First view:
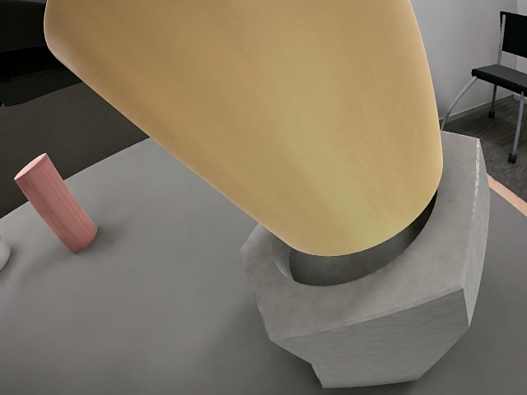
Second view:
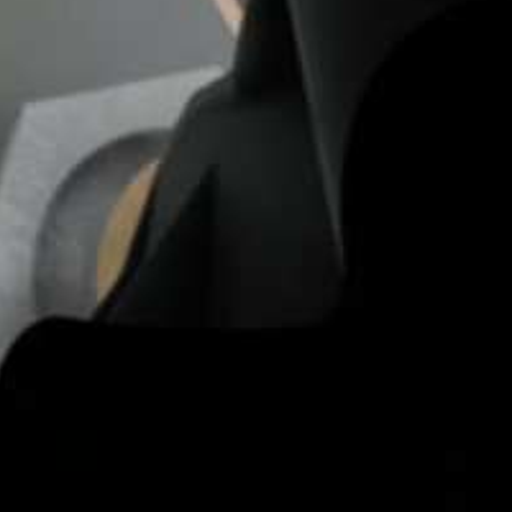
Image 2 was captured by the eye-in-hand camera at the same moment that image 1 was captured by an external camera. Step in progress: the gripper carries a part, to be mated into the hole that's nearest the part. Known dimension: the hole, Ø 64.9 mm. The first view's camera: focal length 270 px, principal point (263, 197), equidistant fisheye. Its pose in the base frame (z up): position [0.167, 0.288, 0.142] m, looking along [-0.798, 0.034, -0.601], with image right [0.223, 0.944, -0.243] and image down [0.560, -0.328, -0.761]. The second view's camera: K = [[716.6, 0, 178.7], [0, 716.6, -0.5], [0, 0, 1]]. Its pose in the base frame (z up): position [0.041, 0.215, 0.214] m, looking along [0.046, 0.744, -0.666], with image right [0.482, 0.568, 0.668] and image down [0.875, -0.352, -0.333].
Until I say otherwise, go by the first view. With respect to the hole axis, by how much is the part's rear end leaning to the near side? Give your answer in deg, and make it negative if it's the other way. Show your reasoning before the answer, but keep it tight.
If it were straight, the part would be seen about 58° from end-on
It's seen about 53° from end-on
Its rear end leans 58 - 53 = 5° to the near side, so its leading end points to the far side
So: 5

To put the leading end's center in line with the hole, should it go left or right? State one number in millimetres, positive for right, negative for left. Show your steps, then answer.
Leading end at (352, 178), hole at (346, 203)
Gap along the axis ≈ 10.2 mm
Pushed straight in, it lands at (366, 200)
Its miss has a component of 17.9 px right
Scale that way ≈ 2.92 px/mm
Offset = 17.9 / 2.92 = 6.1 mm
So: -6.1

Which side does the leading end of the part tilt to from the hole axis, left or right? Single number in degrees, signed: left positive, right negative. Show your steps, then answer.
Leading end at (352, 178)
50 mm back along its center line: (259, 33)
If it were straight, that would be at (251, 39)
The difference has a component of 8.6 px right
At about 4.0 px/mm, that's 8.6 / 4.0 = 2.2 mm
Its rear end leans asin(2.2 / 50) = 3° that way, so its leading end points left
So: 3

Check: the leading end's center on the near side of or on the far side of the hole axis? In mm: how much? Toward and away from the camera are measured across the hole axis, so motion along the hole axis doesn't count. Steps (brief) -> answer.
The first view: leading end at (352, 178), hole at (346, 203)
The second view: leading end at (217, 271), hole at (171, 265)
Let g be the gap along the axis, d the offset away from the first view's camera, and s the offset to the right in the first view
s ≈ 6.1 mm
In the first view it looks 5.2 mm out along the axis: 0.81 g + 0.58 d - 0.02 s = 5.2
In the second view it looks 1.7 mm across the axis (down is positive): -0.89 d - 0.46 s = 1.7
Solving: g = 10.2 mm, d = -5.1 mm
So: near side, 5.1 mm
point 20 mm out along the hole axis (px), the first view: (316, 159)
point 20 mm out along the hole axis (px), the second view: (198, 264)
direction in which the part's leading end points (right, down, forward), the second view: [-0.38, 0.28, 0.88]
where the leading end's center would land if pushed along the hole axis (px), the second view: (202, 271)

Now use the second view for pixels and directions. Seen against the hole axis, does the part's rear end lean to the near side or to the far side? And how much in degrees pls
far side, 5 degrees
